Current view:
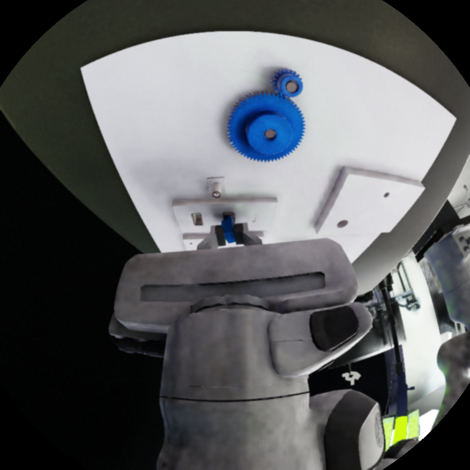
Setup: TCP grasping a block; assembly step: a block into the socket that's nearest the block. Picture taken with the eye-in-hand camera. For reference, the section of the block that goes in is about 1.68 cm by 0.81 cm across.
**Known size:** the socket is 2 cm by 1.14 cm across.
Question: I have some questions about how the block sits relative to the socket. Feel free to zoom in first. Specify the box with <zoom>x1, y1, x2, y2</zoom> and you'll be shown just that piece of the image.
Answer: <zoom>170, 180, 270, 280</zoom>
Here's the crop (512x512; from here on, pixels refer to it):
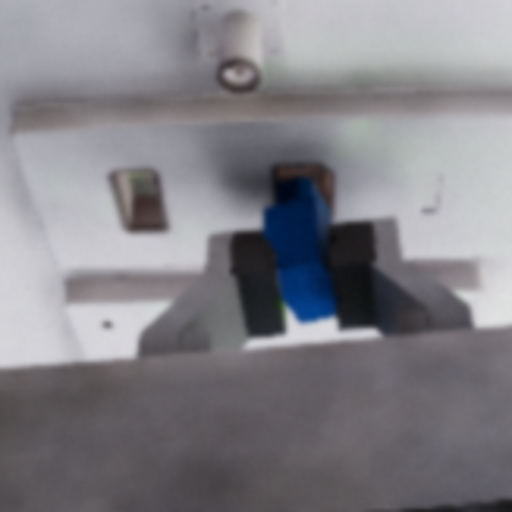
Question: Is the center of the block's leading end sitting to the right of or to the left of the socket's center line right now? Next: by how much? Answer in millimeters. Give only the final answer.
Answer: 0.0 mm
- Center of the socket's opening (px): (304, 196)
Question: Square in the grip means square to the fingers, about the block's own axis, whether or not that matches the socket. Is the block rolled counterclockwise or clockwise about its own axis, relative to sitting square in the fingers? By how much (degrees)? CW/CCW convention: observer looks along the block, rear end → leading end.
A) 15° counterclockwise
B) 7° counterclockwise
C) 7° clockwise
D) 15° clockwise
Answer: A
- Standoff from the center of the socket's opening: 0.5 mm
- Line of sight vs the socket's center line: 50°
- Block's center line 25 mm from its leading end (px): (310, 291)
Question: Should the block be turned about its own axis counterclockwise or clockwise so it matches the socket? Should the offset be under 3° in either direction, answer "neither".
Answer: Clockwise
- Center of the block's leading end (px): (304, 200)
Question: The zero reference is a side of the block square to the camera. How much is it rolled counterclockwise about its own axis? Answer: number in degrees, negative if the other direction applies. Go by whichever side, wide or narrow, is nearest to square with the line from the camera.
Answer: 19
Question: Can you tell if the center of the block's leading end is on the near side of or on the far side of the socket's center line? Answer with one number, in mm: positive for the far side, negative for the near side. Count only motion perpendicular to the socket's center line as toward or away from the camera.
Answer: 0.6
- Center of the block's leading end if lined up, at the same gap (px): (304, 198)
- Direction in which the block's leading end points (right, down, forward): [-0.06, -0.82, 0.57]
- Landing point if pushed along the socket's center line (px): (304, 198)
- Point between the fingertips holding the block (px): (306, 245)
